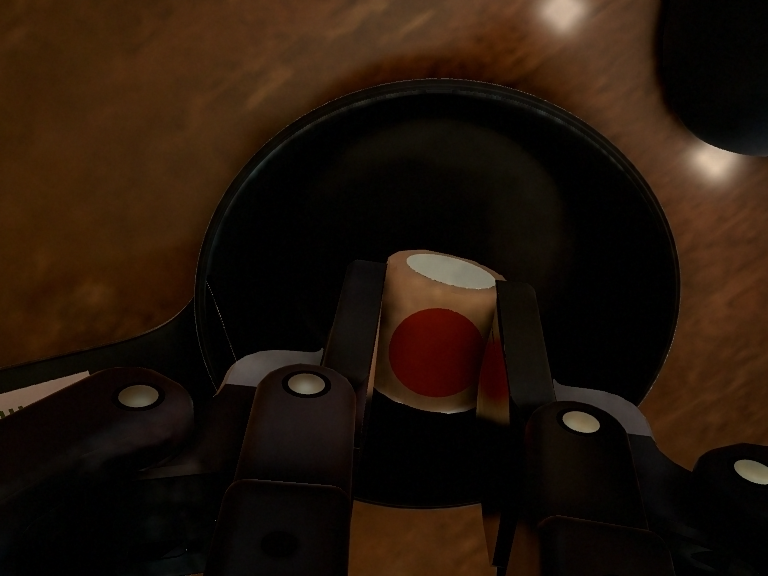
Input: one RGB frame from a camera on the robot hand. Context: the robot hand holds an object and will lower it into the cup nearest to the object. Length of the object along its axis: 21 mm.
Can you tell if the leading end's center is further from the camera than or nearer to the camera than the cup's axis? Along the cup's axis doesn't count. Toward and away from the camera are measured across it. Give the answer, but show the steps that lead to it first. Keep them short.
Leading end at [435, 307], cup at [435, 310]
Gap along the axis ≈ 0.0 mm
Pushed straight in, it lands at [435, 307]
Its miss has a component of 3.7 px nearer to the camera
Scale that way ≈ 5.27 px/mm
Offset = 3.7 / 5.27 = 0.7 mm
Answer: nearer
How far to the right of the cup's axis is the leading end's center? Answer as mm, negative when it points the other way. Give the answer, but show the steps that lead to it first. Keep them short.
Leading end at [435, 307], cup at [435, 310]
Gap along the axis ≈ 0.0 mm
Pushed straight in, it lands at [435, 307]
Its miss has a component of 0.8 px to the right
Scale that way ≈ 5.62 px/mm
Offset = 0.8 / 5.62 = 0.1 mm
Answer: 0.1
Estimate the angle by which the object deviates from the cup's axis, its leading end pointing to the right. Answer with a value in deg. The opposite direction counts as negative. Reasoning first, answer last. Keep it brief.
Leading end at [435, 307]
20 mm back along its center line: [437, 349]
If it were straight, that would be at [437, 350]
The difference has a component of 0.2 px to the left
At about 6.41 px/mm, that's 0.2 / 6.41 = 0.0 mm
Its tail end leans asin(0.0 / 20) = 0° that way
Answer: 0
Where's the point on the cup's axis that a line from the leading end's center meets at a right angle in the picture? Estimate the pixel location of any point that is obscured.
[435, 310]
